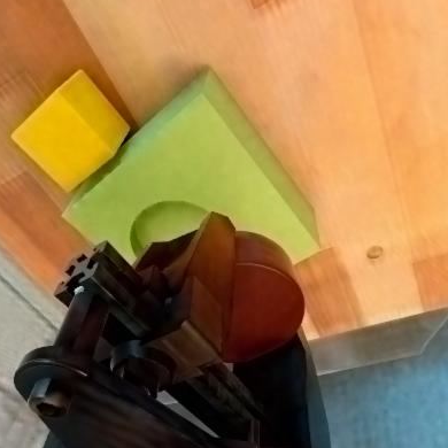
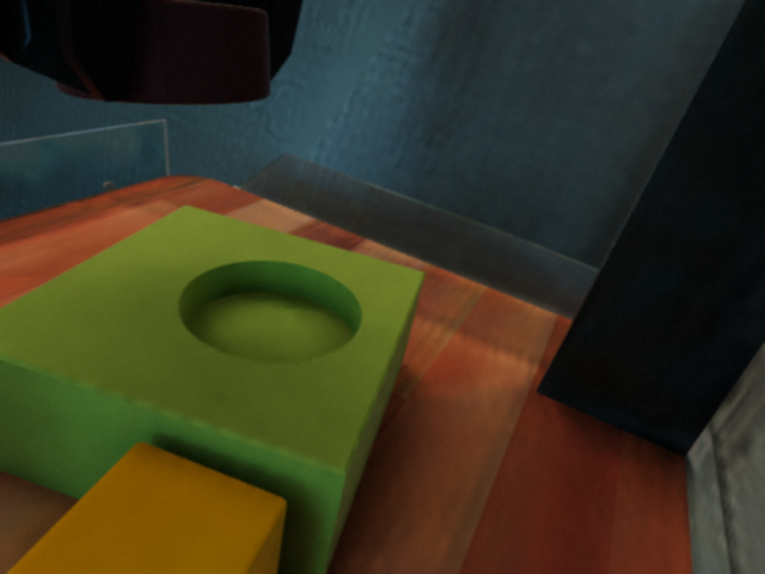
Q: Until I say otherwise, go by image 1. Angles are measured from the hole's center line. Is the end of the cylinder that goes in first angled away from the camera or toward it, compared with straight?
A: away
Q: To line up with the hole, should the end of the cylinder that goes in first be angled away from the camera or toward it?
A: toward
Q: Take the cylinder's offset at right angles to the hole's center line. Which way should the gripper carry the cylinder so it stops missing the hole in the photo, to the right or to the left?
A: It should carry it to the left.
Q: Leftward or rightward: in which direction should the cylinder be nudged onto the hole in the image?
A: Leftward
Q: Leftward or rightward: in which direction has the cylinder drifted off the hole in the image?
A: Rightward
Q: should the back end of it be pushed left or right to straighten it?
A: left
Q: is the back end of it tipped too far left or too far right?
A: right
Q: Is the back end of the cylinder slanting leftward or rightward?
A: It slants rightward.
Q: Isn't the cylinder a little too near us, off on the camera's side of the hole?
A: Yes
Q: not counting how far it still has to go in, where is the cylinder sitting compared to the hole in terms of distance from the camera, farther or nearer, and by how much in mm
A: nearer, 18.6 mm
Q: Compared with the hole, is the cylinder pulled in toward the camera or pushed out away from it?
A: Pulled in
